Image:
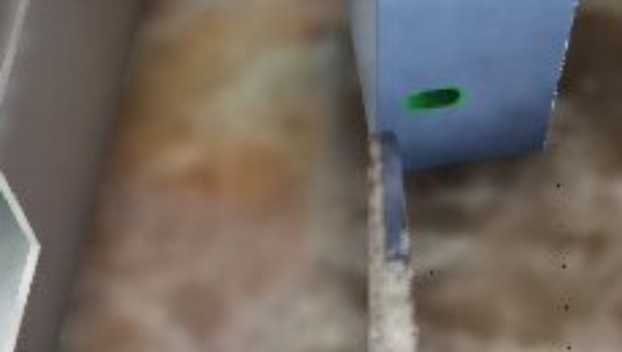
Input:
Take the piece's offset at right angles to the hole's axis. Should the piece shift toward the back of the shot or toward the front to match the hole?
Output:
Toward the front

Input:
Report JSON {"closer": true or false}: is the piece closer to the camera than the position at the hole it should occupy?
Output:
{"closer": false}

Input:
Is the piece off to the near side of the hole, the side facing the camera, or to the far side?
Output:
far

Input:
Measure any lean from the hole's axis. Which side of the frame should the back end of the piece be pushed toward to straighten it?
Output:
Right

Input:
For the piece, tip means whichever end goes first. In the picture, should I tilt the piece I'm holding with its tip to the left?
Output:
Yes

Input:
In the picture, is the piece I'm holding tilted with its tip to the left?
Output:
No

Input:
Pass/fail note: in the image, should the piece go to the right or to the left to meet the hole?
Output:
To the right

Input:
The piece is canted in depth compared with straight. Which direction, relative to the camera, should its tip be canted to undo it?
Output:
Toward the camera

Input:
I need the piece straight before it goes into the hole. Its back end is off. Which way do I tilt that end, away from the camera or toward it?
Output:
Away from the camera.

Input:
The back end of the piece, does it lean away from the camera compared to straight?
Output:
No
